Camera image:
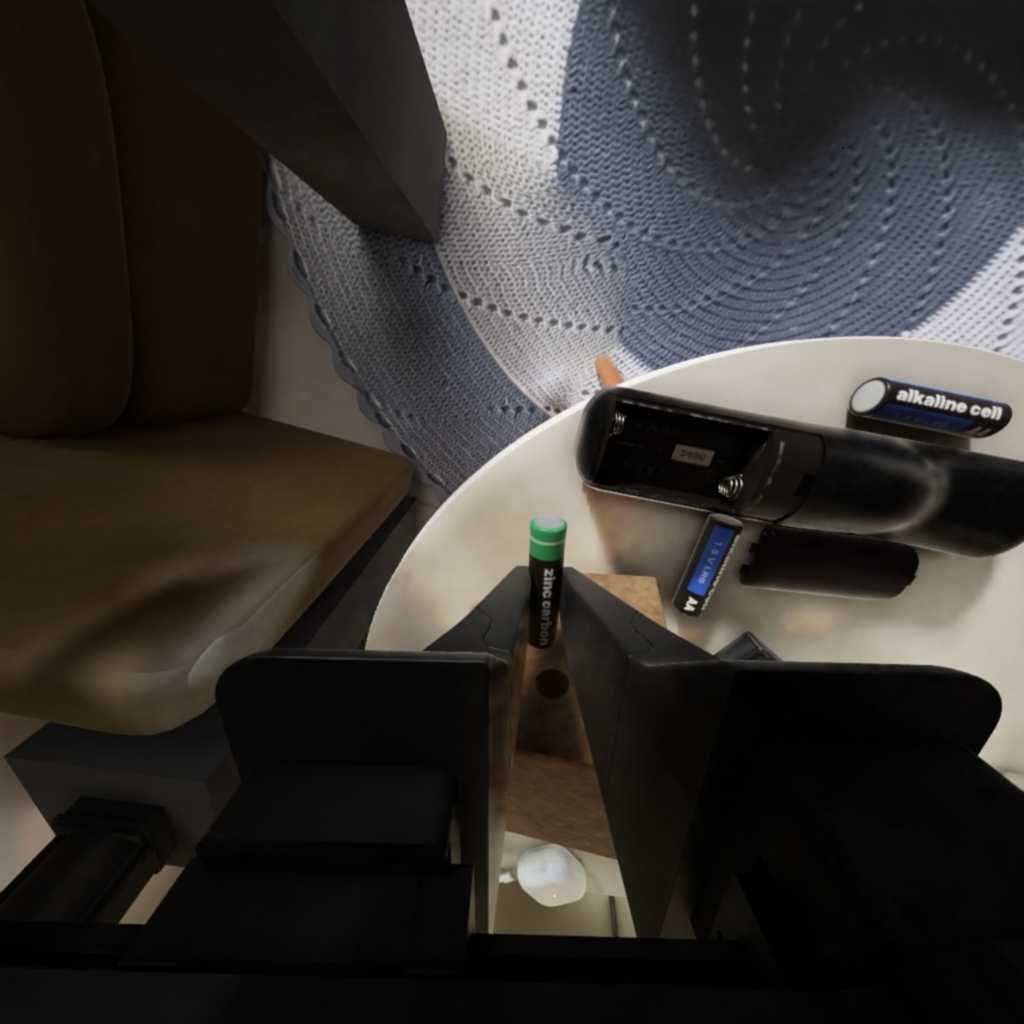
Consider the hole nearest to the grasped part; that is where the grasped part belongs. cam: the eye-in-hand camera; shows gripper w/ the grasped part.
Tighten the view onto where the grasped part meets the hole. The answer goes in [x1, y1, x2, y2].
[470, 510, 690, 730]
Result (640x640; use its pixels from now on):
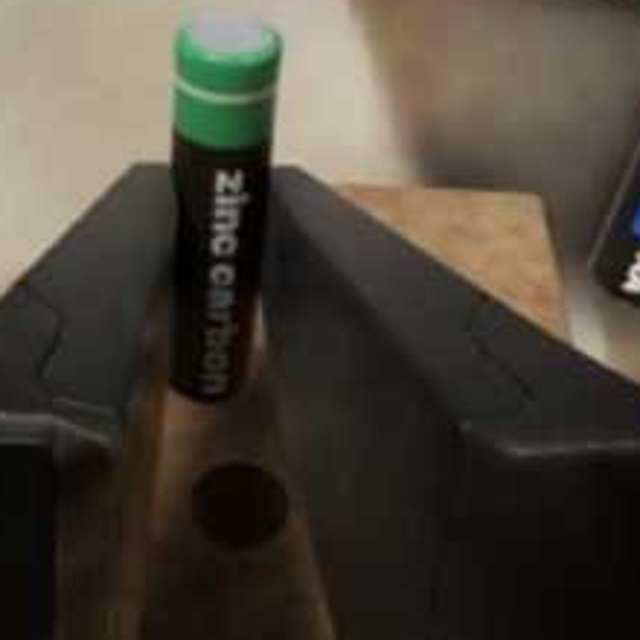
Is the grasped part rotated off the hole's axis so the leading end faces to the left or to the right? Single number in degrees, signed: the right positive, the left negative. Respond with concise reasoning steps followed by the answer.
Leading end at (205, 379)
30 mm back along its center line: (220, 159)
If it were straight, that would be at (187, 156)
The difference has a component of 32.6 px to the right
At about 9.81 px/mm, that's 32.6 / 9.81 = 3.3 mm
Its tail end leans asin(3.3 / 30) = 6° that way, so its leading end points to the left
So: -6
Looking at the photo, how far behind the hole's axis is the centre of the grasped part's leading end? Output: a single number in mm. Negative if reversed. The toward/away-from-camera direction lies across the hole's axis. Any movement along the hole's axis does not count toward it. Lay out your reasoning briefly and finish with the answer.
Leading end at (205, 379), hole at (238, 503)
Gap along the axis ≈ 10.6 mm
Pushed straight in, it lands at (210, 447)
Its miss has a component of 57.6 px away from the viewer
Scale that way ≈ 7.27 px/mm
Offset = 57.6 / 7.27 = 7.9 mm
So: +7.9
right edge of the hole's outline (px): (289, 501)
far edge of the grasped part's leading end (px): (203, 347)
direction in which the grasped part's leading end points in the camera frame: [-0.02, 0.91, 0.42]
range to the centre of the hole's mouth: 12.4 cm
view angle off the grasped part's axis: 45 deg
